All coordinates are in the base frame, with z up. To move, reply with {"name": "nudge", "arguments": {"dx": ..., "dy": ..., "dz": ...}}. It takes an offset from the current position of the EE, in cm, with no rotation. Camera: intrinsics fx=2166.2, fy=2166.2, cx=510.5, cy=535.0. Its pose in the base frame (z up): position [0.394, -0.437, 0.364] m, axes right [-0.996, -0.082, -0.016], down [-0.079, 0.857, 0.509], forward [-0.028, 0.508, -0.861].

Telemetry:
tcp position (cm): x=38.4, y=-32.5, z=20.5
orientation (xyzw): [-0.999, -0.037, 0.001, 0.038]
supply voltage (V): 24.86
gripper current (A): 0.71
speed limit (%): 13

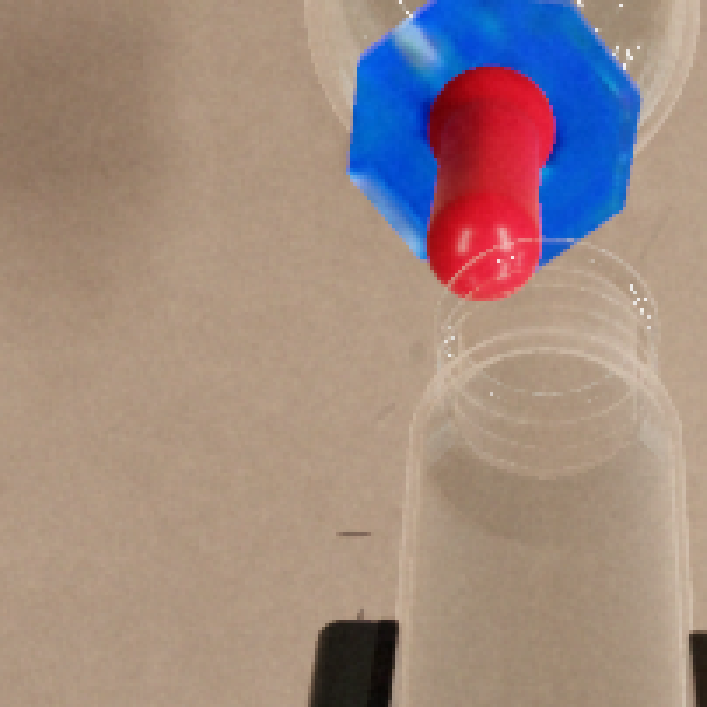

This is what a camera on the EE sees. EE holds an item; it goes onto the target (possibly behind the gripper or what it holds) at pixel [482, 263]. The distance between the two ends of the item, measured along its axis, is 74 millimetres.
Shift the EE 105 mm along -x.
{"name": "nudge", "arguments": {"dx": -10.5, "dy": 0.0, "dz": 0.0}}
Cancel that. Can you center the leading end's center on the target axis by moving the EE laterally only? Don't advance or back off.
{"name": "nudge", "arguments": {"dx": 0.7, "dy": -0.1, "dz": 0.0}}
